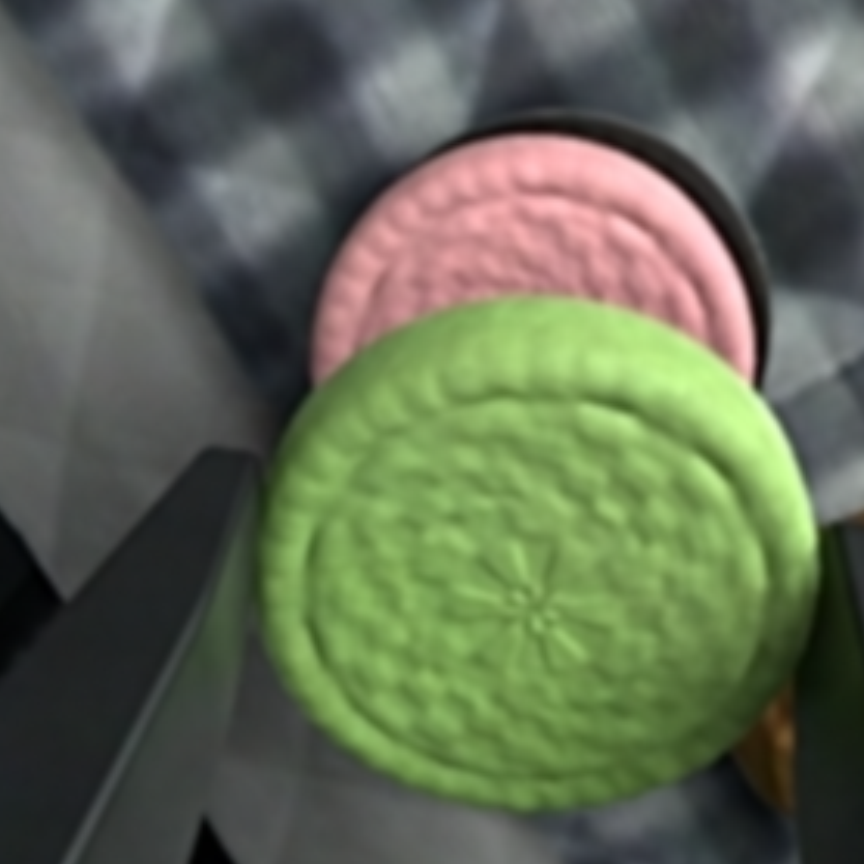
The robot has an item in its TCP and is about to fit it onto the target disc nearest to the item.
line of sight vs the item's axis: 34°
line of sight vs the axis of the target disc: 19°

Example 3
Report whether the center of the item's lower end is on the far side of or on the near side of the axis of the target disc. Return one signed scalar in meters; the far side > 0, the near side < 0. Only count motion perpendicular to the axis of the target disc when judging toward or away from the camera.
0.0082

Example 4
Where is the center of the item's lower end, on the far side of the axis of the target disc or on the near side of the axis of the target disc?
far side
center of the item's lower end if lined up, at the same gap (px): [529, 432]

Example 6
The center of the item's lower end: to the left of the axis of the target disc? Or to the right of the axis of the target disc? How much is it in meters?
0.0004 m right

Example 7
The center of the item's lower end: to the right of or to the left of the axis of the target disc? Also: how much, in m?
0.0004 m right

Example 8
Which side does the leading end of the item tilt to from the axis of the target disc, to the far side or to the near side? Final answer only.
near side

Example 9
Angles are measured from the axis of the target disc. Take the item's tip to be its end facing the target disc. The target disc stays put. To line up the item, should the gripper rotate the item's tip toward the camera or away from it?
Rotate the tip 8° away from the camera.
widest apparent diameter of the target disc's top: 437 px
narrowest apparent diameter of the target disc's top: 413 px
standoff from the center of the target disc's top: 0.0134 m
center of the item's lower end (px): [533, 529]
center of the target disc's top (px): [530, 376]
